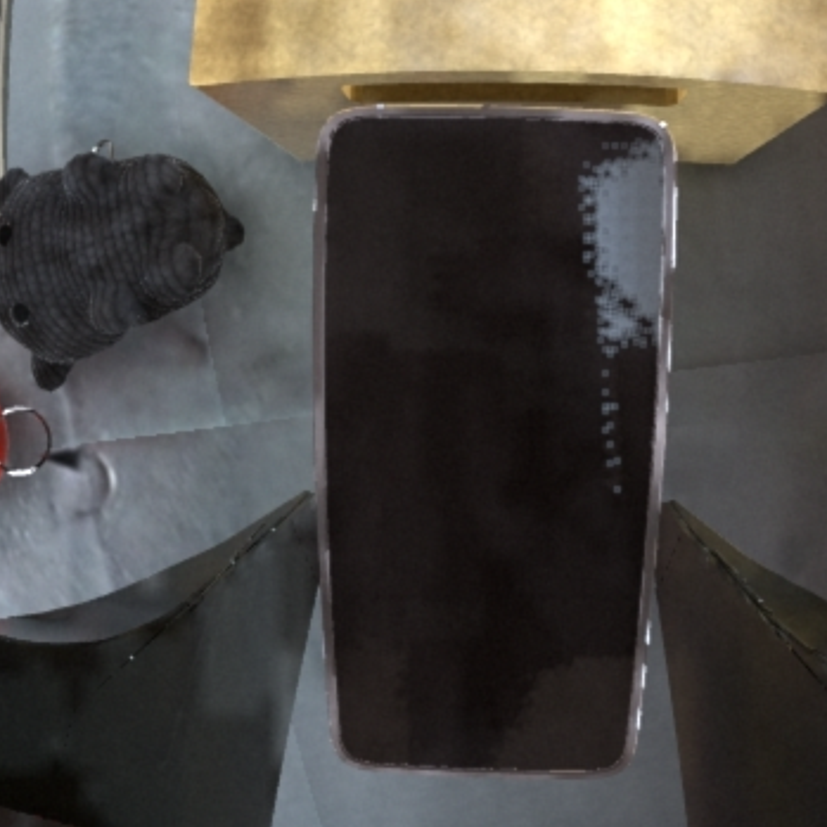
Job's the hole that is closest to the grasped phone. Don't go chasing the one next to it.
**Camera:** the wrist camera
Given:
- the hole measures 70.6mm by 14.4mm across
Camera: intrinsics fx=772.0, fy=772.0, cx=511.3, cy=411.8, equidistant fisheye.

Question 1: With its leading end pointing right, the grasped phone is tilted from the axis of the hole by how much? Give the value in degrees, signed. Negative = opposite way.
1
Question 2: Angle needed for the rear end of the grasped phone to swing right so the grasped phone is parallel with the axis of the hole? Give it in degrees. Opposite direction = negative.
1
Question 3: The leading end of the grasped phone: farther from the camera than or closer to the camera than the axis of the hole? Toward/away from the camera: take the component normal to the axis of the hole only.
closer
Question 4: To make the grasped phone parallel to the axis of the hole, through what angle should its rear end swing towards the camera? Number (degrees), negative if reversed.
3
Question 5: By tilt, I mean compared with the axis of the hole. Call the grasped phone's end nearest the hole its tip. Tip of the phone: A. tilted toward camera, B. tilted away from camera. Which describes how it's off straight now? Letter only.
A
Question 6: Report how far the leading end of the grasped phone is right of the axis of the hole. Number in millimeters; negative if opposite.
-3.3
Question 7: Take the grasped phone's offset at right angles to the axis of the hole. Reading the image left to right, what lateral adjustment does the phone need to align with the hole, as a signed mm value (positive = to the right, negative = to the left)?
+3.3 mm
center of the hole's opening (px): (514, 92)
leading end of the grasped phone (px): (497, 109)
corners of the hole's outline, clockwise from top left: (338, 85), (689, 89), (675, 107), (353, 103)
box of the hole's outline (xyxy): [338, 85, 689, 107]
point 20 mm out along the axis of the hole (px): (513, 184)
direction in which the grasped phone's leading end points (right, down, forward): [0.03, -0.99, -0.17]
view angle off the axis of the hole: 74°
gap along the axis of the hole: 7.7 mm
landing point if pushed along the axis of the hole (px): (497, 71)
